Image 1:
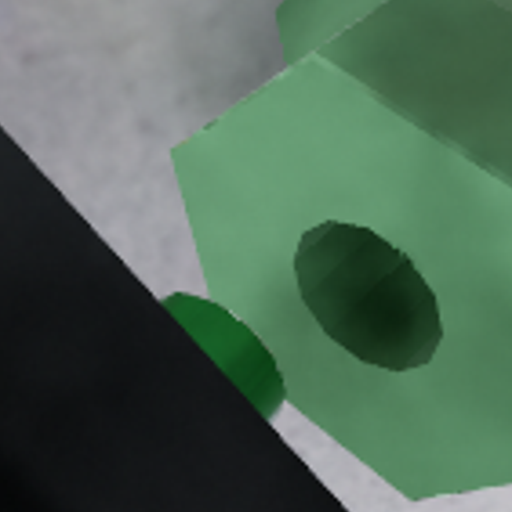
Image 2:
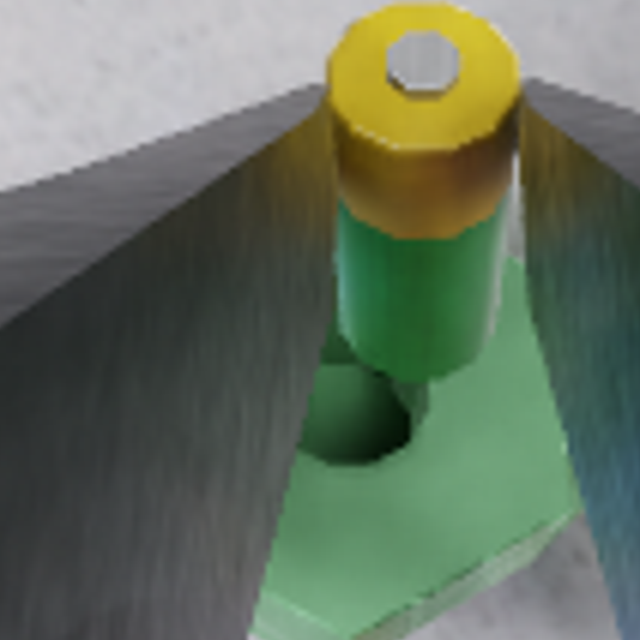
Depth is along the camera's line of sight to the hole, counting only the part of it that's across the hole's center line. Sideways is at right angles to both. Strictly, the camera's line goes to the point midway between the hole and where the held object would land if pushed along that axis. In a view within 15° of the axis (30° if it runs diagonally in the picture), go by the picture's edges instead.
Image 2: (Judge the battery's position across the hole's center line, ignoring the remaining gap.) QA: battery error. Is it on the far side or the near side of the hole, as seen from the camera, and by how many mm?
Far side, 3.1 mm
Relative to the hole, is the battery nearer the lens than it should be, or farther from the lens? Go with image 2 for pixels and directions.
Farther
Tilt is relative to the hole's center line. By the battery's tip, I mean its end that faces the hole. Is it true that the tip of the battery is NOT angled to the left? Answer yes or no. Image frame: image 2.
yes
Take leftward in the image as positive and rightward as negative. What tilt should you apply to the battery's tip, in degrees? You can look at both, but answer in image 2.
8°
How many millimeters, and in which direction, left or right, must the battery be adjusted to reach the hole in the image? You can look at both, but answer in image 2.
5.3 mm, left
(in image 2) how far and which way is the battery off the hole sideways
5.3 mm right
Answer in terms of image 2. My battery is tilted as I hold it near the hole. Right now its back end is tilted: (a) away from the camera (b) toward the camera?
a
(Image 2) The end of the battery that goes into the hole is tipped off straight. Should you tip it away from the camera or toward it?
away
